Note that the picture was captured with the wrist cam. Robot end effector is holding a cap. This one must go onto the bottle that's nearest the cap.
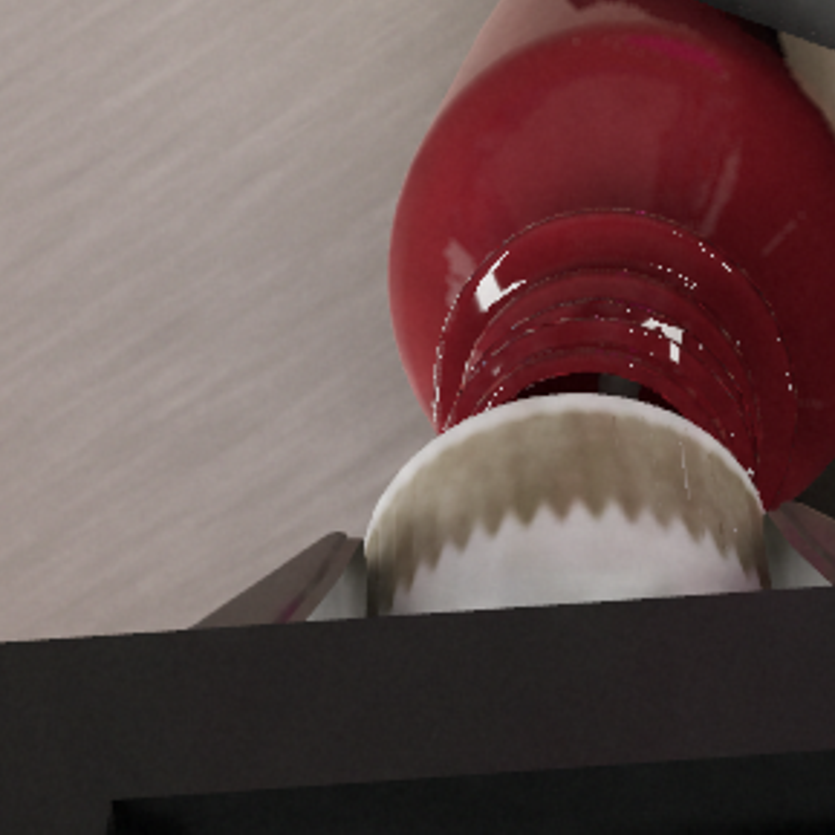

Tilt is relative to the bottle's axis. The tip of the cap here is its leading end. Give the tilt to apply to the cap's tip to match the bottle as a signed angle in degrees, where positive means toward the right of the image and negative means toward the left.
+13°

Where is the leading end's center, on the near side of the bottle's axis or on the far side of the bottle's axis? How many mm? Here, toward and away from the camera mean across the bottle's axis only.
4.3 mm to the near side

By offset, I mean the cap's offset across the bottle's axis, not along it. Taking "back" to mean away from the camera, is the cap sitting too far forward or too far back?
too far forward

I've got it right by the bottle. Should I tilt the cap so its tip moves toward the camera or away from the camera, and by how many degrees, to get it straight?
Tip away from the camera, 17°

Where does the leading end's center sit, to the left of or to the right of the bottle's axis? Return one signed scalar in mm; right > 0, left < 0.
-1.2

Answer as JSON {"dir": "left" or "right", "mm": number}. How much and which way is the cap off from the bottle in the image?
{"dir": "left", "mm": 1.2}

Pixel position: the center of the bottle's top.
[592, 507]

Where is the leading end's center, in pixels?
[566, 561]

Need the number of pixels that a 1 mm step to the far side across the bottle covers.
12.5

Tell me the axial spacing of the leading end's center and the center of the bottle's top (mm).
17.3

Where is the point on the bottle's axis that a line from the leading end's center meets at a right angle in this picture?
[570, 625]

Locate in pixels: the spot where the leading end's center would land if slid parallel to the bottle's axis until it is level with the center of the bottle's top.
[589, 451]
